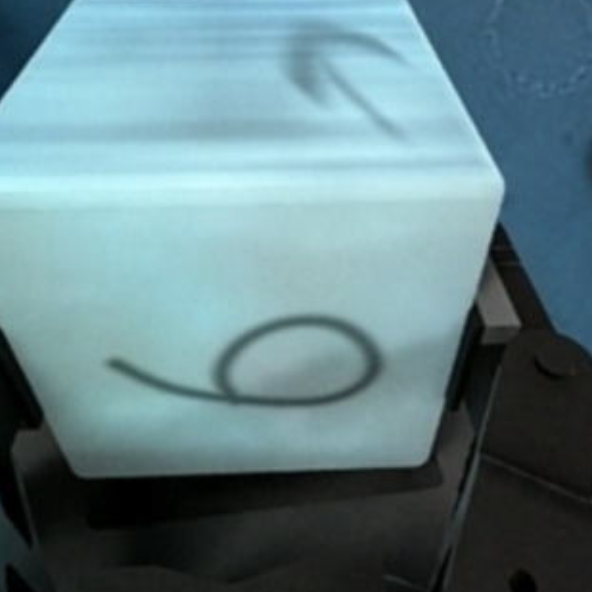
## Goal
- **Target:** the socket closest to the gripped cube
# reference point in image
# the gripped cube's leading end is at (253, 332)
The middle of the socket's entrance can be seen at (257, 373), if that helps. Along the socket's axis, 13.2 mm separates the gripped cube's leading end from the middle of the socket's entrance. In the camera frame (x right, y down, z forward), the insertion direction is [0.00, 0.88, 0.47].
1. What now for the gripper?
Tilt the gripped cube's tail end 10° away from the viewer, pivoting on its leading end. Twist it 5° anticlockwise, as seen from its tail end. Then push it straight in.

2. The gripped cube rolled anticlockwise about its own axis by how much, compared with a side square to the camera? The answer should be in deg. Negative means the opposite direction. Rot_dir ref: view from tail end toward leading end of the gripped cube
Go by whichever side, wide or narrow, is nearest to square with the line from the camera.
-2

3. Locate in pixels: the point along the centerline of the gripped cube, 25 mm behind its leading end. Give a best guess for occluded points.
(250, 258)

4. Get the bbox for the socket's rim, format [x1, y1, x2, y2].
[82, 278, 448, 532]

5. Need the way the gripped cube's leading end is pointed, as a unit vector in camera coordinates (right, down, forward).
[-0.01, 0.78, 0.63]

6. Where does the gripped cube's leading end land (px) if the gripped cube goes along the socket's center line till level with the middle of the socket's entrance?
(255, 372)
